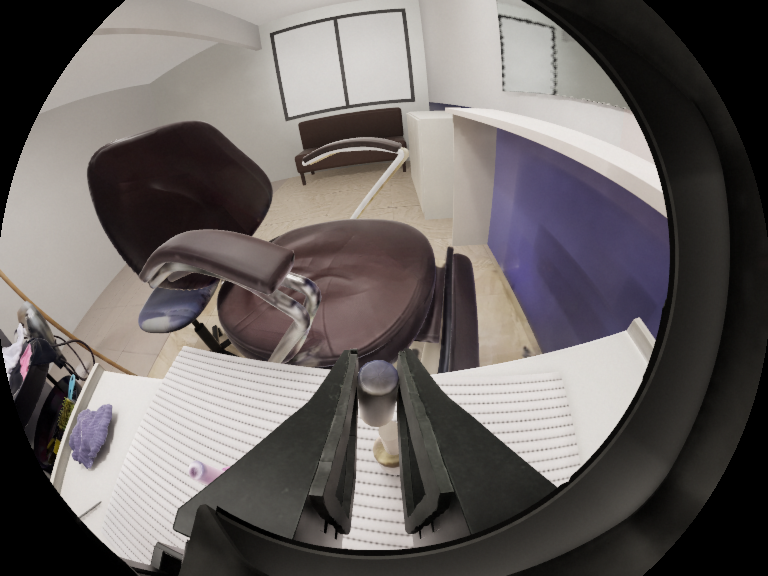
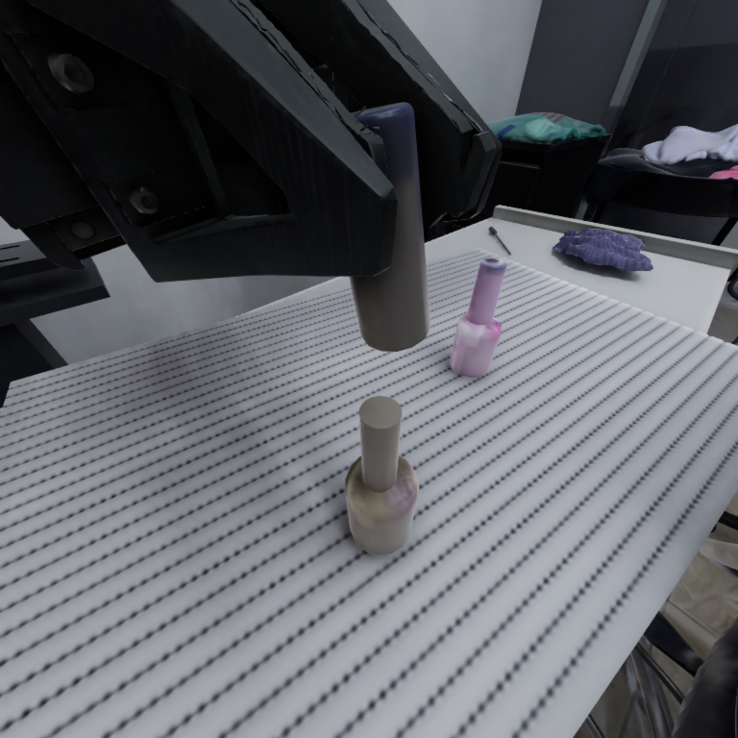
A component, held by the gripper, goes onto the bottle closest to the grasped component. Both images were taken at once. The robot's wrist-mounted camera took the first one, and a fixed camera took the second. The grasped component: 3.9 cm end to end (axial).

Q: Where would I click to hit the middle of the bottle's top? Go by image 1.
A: (389, 430)
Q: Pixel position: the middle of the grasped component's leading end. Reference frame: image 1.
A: (376, 411)
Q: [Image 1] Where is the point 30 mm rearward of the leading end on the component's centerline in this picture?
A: (377, 386)
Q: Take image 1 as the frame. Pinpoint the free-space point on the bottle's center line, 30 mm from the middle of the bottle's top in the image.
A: (383, 408)
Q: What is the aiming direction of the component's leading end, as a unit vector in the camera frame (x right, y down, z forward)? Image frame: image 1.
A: [-0.03, 0.70, 0.71]
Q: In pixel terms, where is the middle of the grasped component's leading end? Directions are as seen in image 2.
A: (395, 331)
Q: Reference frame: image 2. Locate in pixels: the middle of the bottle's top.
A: (380, 411)
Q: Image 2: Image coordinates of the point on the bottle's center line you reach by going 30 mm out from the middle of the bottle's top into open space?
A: (382, 316)
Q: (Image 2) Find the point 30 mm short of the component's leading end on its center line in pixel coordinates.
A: (374, 180)
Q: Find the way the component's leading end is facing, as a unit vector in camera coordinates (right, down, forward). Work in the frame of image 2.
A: [0.17, 0.73, 0.66]
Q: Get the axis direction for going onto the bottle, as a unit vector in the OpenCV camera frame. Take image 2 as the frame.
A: [0.01, 0.76, 0.66]
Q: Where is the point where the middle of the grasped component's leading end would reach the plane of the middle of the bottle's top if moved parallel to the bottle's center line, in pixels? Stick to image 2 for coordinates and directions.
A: (391, 406)
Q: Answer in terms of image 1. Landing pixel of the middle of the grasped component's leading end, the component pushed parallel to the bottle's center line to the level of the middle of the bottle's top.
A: (382, 429)
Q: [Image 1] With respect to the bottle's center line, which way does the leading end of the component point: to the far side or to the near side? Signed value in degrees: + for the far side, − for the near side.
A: 7
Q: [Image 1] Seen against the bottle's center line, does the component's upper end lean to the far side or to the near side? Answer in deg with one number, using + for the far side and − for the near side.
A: -7
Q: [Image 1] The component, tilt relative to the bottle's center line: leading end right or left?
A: left
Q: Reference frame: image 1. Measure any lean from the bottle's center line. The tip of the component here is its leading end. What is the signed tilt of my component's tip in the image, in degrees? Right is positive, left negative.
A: -6°
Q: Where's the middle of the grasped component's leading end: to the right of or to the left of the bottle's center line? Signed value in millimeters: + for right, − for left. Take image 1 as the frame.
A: -3.1
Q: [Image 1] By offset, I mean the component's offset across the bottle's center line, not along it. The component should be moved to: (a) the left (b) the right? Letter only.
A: b
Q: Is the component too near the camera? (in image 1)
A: No
